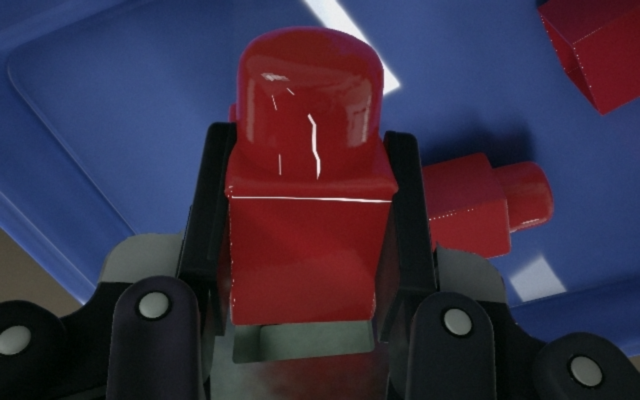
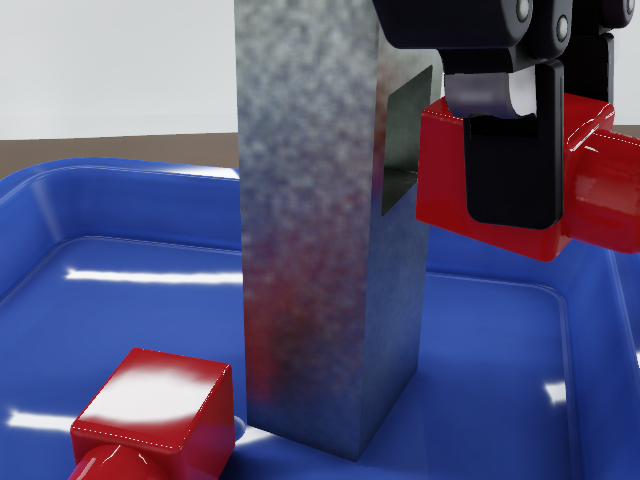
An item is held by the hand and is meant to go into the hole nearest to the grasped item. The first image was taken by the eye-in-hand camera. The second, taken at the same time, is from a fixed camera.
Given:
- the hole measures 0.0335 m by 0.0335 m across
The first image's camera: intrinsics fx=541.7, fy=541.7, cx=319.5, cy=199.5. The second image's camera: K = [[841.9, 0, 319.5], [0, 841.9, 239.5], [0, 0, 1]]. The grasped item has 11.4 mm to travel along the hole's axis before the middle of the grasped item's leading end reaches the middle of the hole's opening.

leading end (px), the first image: [298, 271]
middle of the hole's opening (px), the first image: [302, 301]
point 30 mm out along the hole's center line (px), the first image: [285, 213]
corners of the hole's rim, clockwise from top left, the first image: [242, 259], [361, 248], [375, 351], [231, 364]
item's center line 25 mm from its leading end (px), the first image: [303, 189]
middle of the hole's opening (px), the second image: [407, 138]
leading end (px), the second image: [447, 146]
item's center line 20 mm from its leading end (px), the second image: [517, 165]
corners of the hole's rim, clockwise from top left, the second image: [387, 96], [433, 63], [424, 174], [381, 218]
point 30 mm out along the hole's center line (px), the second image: [516, 158]
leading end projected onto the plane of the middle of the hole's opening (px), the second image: [407, 138]
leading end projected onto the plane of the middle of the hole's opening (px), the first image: [304, 301]
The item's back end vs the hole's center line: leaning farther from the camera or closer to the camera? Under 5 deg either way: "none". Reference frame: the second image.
closer
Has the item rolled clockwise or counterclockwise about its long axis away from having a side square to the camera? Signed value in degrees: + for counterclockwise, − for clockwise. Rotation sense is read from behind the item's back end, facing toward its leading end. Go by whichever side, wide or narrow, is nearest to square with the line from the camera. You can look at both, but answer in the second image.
27
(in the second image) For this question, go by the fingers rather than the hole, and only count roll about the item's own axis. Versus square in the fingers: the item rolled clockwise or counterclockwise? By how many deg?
6 deg counterclockwise
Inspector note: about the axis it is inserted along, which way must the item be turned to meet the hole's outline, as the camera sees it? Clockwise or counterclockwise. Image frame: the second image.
clockwise
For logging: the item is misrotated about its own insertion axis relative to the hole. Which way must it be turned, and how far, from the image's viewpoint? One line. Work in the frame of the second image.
clockwise 4 degrees
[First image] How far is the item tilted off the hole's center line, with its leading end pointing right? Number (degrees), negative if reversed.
-10
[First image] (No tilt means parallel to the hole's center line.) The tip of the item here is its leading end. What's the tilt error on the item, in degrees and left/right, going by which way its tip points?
10° left
